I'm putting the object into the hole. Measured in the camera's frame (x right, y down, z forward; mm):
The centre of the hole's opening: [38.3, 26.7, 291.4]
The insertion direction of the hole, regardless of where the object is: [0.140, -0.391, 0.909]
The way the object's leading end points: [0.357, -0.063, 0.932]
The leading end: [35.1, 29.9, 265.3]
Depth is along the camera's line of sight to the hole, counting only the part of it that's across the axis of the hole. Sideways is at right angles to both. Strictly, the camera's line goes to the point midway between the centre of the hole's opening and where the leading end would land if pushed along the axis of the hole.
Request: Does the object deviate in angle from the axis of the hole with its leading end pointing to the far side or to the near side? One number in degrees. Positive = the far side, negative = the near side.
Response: 19

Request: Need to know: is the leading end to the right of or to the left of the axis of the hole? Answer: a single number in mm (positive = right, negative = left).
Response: 0.5

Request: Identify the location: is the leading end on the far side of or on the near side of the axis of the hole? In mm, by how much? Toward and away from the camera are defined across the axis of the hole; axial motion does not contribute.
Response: 7.4 mm to the near side

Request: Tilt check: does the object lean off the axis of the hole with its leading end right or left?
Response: Right
